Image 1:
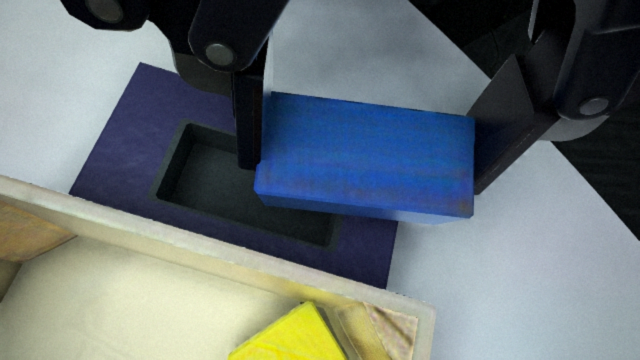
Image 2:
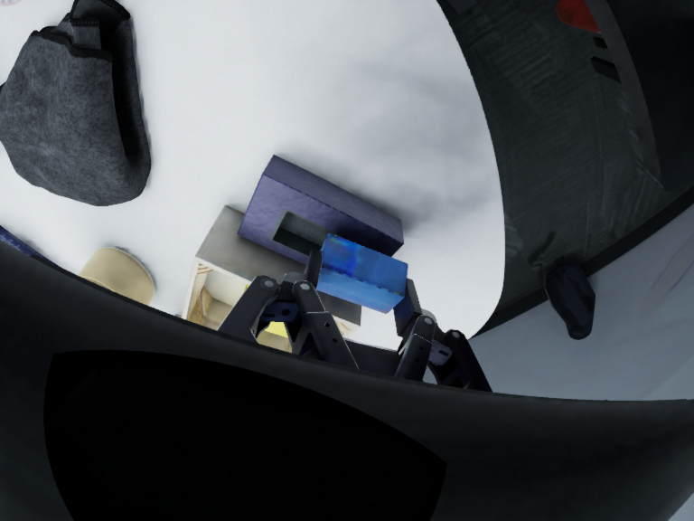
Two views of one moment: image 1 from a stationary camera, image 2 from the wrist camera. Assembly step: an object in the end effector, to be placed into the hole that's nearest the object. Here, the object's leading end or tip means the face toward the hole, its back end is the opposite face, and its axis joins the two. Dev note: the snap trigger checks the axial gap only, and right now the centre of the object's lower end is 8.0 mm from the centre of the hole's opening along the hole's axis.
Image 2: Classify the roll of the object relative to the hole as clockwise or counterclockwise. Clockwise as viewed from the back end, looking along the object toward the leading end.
counterclockwise

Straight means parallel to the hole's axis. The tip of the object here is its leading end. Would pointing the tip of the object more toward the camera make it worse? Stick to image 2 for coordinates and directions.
Yes

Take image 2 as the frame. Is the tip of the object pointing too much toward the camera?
Yes

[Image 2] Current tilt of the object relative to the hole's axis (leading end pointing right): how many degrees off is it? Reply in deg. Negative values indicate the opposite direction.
7

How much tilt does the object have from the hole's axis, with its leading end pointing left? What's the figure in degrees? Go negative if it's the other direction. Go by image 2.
-7

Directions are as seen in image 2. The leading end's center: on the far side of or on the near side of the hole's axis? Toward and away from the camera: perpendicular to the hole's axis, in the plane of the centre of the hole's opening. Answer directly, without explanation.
far side

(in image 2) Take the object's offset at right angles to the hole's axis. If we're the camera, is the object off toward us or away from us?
away from us

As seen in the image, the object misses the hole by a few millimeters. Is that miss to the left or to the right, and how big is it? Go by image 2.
To the right, 33.1 mm

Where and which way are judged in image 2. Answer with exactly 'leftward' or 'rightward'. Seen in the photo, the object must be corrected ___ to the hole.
leftward

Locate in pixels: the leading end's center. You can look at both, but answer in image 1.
(354, 173)

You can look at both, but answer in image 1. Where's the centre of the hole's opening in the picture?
(255, 183)

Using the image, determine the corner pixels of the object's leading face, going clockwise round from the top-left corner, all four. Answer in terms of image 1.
(273, 122), (441, 143), (437, 225), (261, 205)

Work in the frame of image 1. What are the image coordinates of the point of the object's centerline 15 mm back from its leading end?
(361, 163)

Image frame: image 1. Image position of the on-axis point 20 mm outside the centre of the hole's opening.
(255, 160)

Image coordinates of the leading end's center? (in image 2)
(362, 259)

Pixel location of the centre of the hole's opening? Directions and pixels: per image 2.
(317, 243)

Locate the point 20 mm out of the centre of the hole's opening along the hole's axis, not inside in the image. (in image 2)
(313, 263)

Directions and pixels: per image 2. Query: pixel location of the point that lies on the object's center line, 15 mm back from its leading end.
(358, 276)

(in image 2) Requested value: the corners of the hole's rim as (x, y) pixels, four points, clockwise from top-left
(287, 210), (364, 247), (343, 271), (271, 239)

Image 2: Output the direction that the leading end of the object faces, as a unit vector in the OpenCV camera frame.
[0.19, -0.78, 0.60]

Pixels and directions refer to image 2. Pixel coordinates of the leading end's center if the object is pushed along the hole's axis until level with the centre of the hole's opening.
(362, 251)

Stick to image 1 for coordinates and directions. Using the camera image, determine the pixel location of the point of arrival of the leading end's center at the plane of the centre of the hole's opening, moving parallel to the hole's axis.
(349, 181)

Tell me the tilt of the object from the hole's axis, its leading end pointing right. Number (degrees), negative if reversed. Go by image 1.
2

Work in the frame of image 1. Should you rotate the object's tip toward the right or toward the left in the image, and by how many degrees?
Toward the left, 2°
